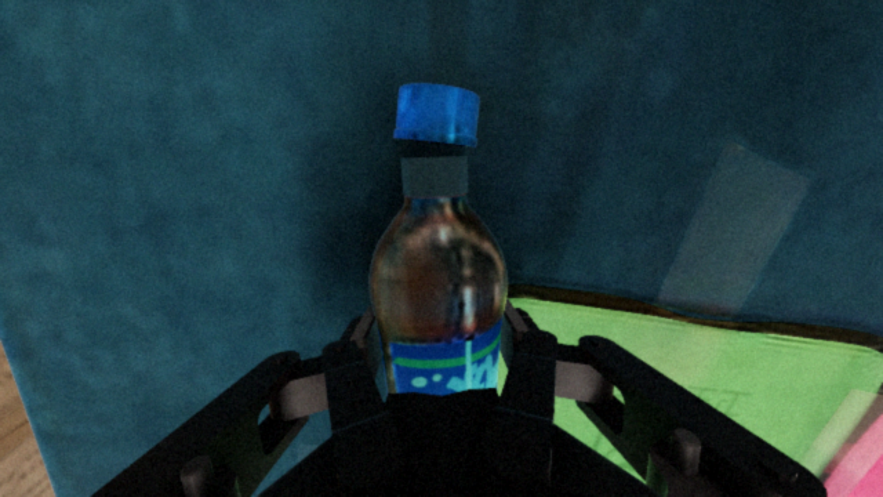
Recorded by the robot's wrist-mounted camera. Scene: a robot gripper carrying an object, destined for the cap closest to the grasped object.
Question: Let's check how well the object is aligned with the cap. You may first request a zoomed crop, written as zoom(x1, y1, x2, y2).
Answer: zoom(300, 80, 590, 370)
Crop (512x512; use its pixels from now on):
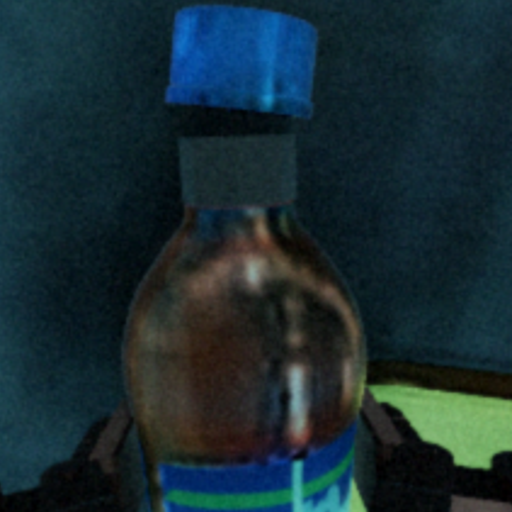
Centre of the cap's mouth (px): (239,110)
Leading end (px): (237,136)
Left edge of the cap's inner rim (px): (175,103)
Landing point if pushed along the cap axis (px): (239,110)
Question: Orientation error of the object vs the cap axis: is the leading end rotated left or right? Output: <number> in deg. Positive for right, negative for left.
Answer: -7.4
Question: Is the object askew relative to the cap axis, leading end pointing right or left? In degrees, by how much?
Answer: 7.4° left
